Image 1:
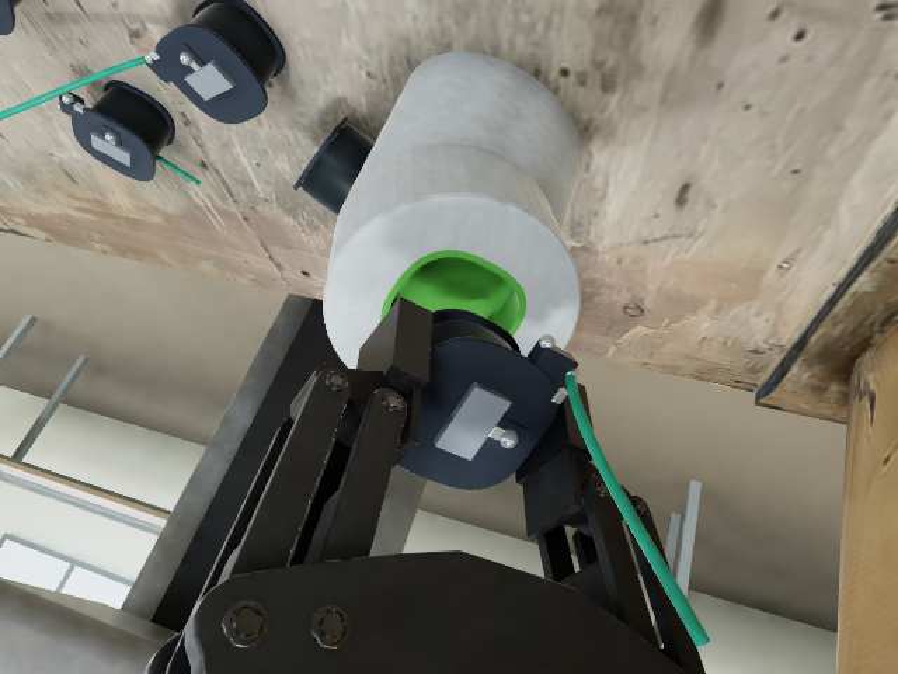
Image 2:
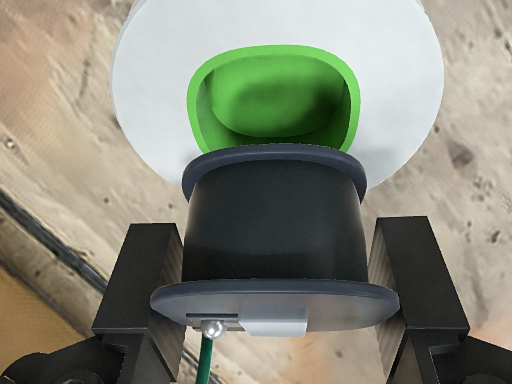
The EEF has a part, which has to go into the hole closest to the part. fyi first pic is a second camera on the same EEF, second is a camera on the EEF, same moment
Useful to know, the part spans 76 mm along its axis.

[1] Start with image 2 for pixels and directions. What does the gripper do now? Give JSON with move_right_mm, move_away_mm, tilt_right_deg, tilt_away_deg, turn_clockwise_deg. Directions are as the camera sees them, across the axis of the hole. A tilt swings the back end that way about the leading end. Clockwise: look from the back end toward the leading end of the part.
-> {"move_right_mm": -0.3, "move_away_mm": 2.4, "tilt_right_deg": -1, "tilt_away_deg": -12, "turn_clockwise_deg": 0}
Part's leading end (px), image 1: (453, 370)
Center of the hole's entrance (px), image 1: (453, 314)
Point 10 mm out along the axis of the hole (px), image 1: (456, 336)
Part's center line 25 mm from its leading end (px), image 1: (475, 429)
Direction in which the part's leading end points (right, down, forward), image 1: [-0.18, -0.44, 0.88]
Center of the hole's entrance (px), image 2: (273, 122)
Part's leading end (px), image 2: (273, 191)
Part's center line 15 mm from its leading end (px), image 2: (274, 275)
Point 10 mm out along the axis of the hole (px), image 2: (272, 155)
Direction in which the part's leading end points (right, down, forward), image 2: [0.02, -0.89, 0.45]
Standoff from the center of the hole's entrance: 21.2 mm
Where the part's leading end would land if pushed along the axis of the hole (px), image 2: (274, 113)
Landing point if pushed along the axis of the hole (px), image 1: (447, 320)
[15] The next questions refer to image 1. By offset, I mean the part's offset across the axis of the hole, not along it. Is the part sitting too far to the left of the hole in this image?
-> Yes
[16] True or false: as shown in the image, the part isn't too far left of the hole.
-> False
